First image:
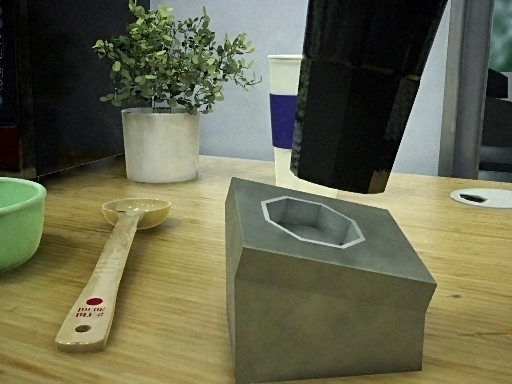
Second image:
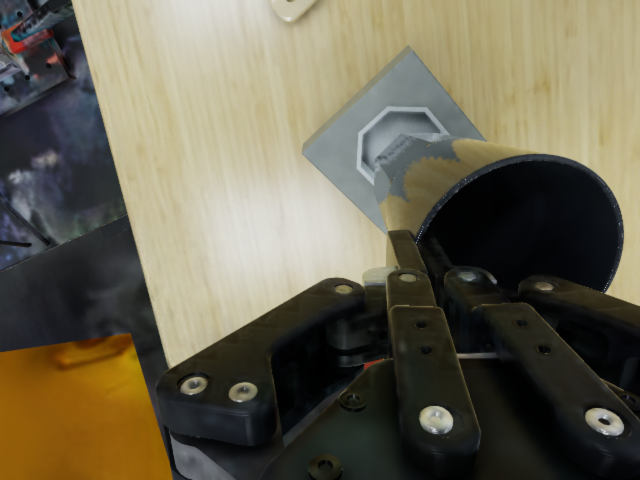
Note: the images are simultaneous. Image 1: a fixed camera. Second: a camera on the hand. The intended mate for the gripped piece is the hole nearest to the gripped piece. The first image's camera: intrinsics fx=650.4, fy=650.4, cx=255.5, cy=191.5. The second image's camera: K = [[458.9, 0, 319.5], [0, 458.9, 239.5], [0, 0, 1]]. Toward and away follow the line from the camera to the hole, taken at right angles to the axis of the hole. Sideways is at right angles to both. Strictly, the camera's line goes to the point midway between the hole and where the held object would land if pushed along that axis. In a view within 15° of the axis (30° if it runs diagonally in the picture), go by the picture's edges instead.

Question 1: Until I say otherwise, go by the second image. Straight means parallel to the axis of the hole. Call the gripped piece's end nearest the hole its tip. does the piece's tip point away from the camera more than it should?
yes
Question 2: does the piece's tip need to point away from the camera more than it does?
no
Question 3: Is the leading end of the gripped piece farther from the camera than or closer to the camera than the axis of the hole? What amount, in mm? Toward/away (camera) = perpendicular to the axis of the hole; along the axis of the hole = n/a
farther, 5.8 mm
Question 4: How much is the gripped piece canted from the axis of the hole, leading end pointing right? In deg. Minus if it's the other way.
-10.1
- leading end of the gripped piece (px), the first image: [335, 182]
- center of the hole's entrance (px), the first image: [312, 220]
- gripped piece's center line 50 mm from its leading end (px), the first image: [355, 94]
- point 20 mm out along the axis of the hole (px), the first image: [322, 189]
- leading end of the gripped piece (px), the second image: [414, 174]
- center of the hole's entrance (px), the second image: [402, 152]
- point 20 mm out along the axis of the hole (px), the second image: [406, 164]
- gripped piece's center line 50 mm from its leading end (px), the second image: [441, 198]
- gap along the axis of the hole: 25.5 mm
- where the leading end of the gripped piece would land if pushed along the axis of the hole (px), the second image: [408, 158]
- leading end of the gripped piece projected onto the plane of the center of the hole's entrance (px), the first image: [322, 222]
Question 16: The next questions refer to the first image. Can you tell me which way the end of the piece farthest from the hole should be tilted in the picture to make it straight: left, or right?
Right
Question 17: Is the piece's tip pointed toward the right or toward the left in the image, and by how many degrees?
Toward the right, 5.3°
